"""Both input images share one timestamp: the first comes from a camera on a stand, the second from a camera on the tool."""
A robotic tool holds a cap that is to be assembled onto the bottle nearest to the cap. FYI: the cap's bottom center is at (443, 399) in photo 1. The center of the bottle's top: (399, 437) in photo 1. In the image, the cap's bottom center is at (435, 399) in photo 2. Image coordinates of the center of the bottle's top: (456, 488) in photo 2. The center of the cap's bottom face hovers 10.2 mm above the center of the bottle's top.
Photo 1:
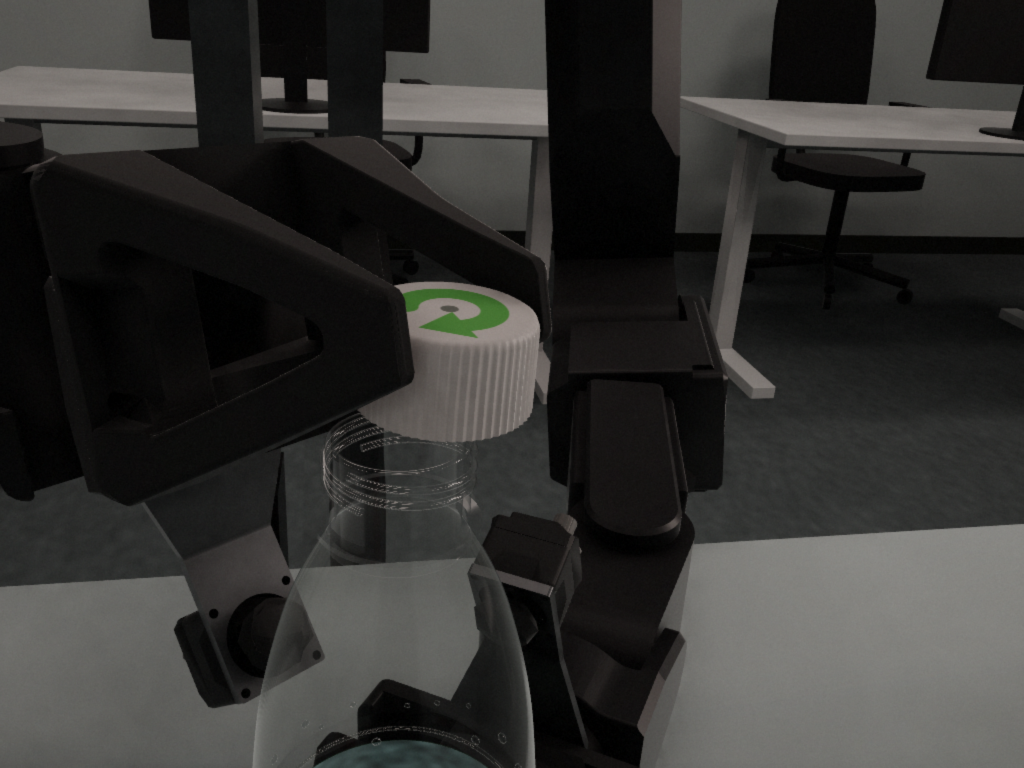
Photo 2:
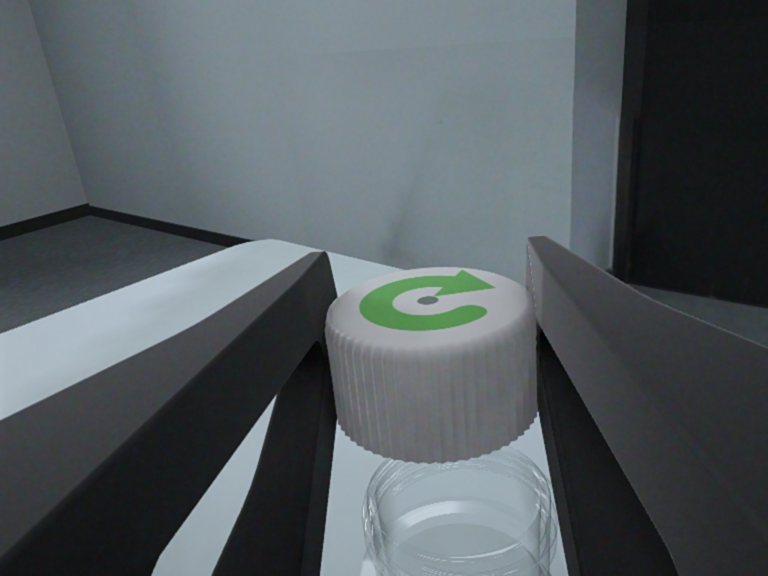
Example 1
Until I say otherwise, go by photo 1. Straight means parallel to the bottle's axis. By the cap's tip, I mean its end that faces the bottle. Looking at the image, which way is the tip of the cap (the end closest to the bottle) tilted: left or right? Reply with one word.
left
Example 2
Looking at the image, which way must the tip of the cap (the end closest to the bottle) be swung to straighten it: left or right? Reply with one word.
right
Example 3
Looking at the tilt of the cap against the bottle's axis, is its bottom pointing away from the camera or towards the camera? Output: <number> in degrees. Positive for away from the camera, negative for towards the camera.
1
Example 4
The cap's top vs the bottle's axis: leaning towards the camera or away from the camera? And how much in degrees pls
Towards, 1°
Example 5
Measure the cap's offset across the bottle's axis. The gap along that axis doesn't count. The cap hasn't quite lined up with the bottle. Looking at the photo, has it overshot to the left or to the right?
It has overshot to the right.
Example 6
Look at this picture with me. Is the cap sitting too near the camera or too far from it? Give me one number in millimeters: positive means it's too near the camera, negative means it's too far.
+4.6 mm
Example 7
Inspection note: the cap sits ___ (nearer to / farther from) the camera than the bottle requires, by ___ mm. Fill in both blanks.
Nearer to, 4.6 mm
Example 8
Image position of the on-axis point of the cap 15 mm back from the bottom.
(449, 319)
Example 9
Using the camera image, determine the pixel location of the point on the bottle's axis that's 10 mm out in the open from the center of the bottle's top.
(400, 388)
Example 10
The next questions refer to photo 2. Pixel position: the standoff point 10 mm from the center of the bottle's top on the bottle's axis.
(452, 434)
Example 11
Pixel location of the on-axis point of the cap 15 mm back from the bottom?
(429, 312)
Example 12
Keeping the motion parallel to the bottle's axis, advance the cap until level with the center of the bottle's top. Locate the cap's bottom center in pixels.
(439, 452)
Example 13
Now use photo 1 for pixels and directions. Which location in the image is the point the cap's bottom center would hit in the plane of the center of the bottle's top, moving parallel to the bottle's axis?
(441, 450)
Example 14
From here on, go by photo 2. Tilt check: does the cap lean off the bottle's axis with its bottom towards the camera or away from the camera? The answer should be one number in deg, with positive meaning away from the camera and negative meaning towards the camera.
-2
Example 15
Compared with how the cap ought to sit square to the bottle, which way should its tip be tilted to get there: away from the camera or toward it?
Away from the camera
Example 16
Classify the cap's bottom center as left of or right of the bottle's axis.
Left
